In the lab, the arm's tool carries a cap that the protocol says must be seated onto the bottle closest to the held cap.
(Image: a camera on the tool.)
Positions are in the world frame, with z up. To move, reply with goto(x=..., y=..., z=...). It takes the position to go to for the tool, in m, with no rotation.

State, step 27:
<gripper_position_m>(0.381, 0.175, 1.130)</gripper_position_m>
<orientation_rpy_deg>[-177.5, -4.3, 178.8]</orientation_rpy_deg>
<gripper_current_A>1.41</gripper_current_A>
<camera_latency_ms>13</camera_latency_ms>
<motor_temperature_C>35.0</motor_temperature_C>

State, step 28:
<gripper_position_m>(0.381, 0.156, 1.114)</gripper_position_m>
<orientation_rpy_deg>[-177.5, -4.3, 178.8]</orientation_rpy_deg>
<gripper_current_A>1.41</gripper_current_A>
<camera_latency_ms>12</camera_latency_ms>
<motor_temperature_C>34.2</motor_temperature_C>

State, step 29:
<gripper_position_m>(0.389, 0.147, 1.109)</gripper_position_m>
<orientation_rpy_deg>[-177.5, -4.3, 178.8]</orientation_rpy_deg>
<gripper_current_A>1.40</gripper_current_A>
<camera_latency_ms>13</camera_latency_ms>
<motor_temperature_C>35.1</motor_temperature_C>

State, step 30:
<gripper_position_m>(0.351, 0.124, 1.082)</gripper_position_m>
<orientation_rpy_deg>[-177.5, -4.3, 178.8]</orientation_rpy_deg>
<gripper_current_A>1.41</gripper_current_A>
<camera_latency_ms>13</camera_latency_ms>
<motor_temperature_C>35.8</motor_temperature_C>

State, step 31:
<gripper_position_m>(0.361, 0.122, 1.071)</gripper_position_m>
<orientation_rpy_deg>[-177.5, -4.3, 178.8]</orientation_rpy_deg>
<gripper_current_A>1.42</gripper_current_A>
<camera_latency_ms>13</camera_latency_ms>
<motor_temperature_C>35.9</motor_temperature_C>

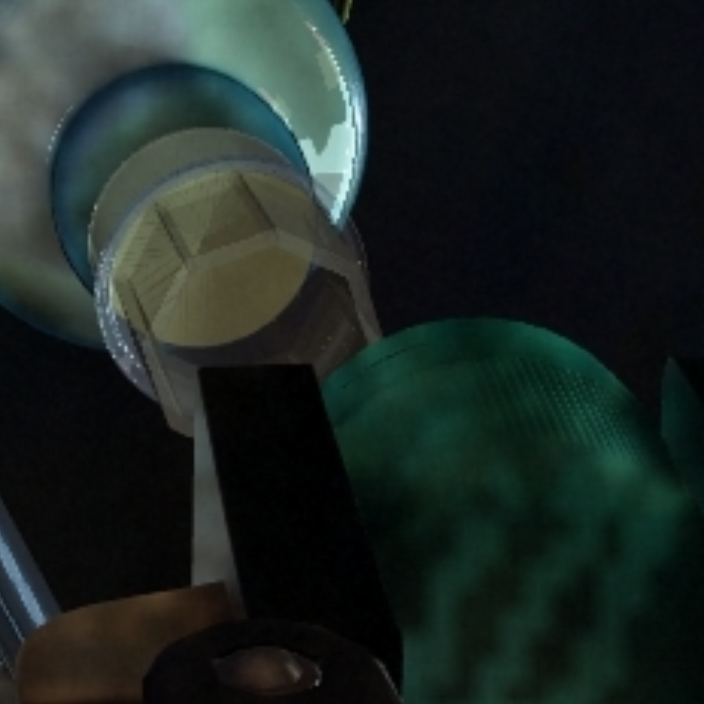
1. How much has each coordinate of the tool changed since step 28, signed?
(-0.020, -0.034, -0.043)
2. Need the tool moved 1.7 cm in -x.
goto(x=0.344, y=0.122, z=1.071)
